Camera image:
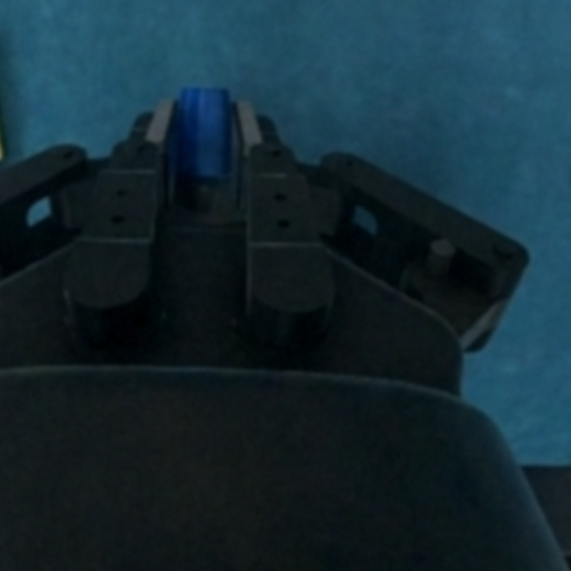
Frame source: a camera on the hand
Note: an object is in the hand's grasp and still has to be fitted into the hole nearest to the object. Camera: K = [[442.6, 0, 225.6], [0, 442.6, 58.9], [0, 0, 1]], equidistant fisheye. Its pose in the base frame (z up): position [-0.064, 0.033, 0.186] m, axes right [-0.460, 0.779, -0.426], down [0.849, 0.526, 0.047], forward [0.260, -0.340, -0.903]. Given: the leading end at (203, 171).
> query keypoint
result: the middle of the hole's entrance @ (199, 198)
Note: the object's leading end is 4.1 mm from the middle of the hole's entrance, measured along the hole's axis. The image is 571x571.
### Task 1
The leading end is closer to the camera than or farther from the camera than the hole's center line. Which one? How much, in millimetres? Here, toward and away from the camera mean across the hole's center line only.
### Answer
12 mm farther

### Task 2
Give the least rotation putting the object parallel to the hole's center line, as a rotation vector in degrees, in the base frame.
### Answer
[-2, 7, -18]

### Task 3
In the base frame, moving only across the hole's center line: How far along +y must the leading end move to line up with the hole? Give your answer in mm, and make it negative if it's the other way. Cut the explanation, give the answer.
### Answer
6

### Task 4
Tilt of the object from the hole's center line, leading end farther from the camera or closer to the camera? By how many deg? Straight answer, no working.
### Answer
14 degrees closer

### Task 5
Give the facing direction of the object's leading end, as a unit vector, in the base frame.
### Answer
[0.84, 0.54, 0.12]

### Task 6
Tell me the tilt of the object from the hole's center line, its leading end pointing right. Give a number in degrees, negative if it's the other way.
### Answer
13

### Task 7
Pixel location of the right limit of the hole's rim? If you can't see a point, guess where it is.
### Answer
(229, 205)

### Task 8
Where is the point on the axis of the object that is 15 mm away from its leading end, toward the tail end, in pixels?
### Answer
(204, 128)

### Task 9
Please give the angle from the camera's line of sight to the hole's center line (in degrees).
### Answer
62

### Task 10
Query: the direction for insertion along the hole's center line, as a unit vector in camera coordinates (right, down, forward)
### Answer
[-0.24, 0.96, 0.16]

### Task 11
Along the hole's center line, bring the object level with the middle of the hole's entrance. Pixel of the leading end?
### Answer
(200, 181)

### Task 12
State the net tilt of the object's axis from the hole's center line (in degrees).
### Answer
19
